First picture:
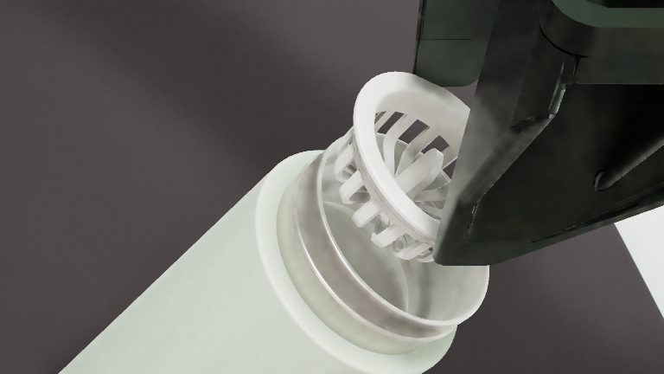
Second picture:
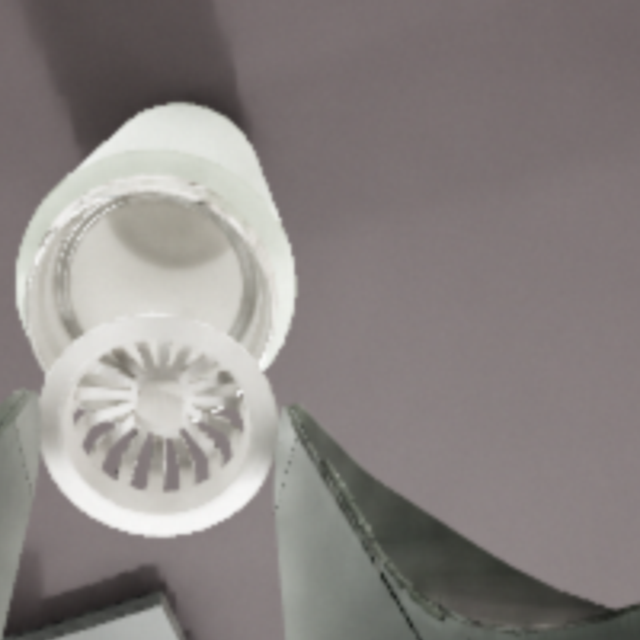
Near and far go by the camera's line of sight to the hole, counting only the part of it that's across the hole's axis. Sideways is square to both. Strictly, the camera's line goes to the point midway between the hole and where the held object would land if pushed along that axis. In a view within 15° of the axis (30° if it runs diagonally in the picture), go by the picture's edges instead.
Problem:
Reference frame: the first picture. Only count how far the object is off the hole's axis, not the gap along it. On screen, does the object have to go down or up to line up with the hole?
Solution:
Down

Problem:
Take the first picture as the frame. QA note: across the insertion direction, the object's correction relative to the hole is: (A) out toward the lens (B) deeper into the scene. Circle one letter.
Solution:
B

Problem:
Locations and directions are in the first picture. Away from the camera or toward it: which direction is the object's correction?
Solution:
Away from the camera.
